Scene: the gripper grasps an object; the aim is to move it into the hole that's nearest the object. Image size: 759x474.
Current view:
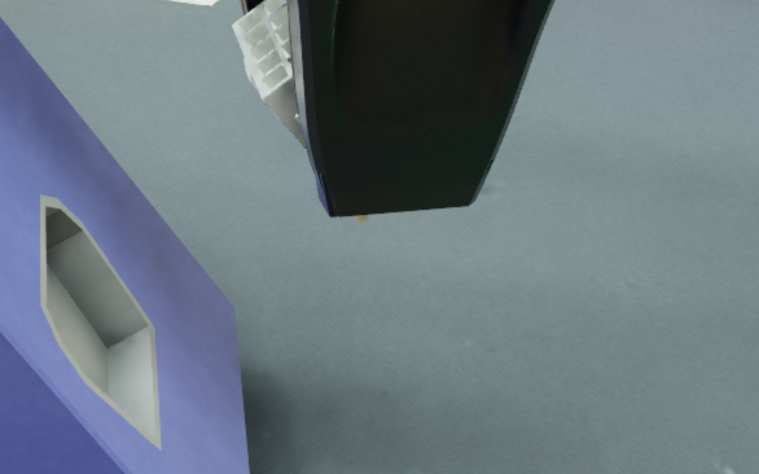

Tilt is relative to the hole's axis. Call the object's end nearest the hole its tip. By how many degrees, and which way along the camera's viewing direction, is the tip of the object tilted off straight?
6° toward the camera
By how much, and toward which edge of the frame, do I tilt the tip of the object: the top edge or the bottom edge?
7° toward the top edge
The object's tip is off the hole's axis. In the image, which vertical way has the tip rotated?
Down
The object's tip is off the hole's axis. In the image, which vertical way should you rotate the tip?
Up
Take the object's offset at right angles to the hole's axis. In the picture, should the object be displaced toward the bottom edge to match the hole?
Yes
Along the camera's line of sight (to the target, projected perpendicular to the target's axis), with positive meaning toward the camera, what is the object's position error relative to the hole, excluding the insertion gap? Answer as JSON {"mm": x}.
{"mm": -14.7}
